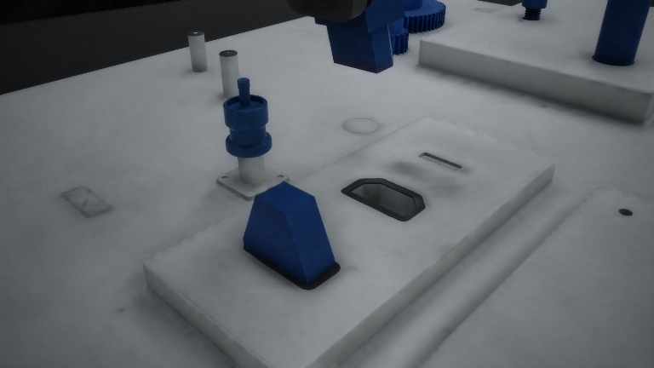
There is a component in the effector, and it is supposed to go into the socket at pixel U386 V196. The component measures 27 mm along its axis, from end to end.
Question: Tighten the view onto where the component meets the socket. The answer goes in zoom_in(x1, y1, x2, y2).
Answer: zoom_in(200, 0, 540, 340)
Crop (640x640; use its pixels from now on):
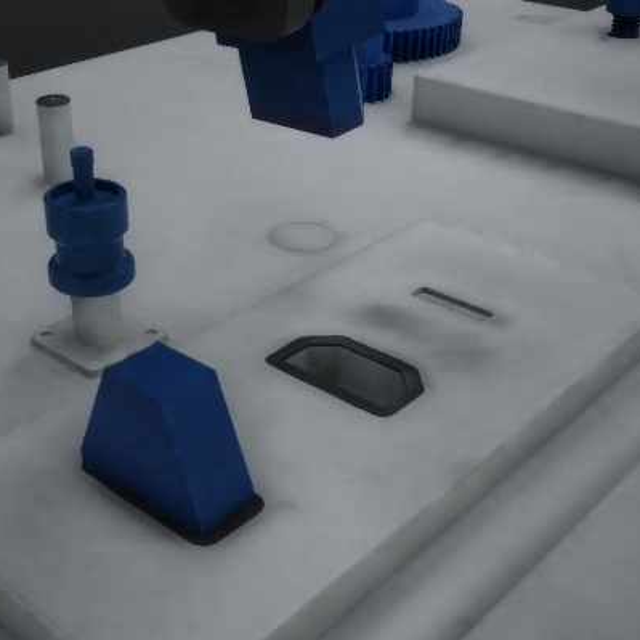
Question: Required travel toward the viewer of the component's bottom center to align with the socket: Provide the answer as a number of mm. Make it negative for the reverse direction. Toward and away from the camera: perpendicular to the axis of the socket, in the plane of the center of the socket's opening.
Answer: 7.9
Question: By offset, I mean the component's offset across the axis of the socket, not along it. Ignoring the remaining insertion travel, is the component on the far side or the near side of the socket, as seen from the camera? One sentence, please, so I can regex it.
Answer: It is on the far side.
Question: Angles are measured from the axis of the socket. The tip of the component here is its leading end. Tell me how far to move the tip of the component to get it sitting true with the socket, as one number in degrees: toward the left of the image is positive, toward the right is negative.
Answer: 11°
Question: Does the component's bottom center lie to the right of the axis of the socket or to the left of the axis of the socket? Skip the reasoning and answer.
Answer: Left
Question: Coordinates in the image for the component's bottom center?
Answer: (312, 119)
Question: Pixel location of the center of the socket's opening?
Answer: (350, 369)
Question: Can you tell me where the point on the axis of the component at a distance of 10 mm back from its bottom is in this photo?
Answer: (300, 47)
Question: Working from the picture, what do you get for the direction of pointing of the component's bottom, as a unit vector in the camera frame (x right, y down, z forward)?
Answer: [0.20, 0.85, 0.49]
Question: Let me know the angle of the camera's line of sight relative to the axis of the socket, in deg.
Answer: 58 degrees
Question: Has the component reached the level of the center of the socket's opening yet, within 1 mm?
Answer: No
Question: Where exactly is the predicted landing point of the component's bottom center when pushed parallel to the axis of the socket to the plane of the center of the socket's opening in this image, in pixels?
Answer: (304, 339)
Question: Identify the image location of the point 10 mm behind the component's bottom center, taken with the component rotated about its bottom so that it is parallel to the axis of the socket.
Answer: (315, 45)
